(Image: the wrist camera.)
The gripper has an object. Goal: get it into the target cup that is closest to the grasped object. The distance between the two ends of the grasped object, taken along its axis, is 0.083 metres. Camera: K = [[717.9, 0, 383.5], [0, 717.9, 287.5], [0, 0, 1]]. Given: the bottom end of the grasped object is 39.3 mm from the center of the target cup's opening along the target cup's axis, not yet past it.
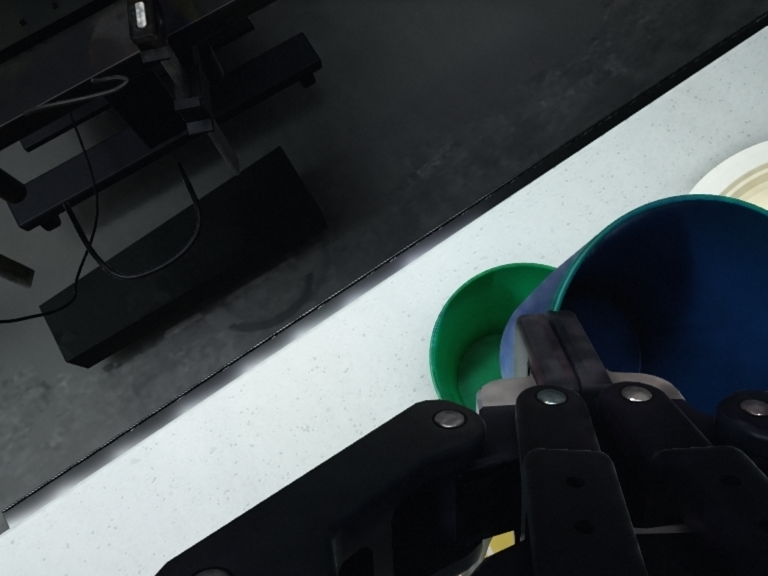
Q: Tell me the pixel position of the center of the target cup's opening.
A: [527, 357]
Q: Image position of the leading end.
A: [571, 357]
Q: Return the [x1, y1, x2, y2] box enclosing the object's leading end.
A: [498, 283, 642, 433]
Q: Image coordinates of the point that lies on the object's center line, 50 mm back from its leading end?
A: [641, 360]
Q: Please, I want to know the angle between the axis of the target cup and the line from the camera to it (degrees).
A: 12°
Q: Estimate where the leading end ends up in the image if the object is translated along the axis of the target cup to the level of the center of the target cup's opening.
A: [550, 372]
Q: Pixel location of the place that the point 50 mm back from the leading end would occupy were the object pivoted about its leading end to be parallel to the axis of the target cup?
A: [609, 331]
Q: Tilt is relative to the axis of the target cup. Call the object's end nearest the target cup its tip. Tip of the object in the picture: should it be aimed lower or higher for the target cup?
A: lower
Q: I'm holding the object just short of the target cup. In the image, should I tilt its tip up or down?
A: Down
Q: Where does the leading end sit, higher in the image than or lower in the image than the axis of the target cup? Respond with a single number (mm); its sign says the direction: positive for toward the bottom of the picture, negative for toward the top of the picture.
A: +6.1
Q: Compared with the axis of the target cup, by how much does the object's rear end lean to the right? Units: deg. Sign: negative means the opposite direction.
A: +10
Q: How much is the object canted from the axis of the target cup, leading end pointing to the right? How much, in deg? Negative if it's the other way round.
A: -10
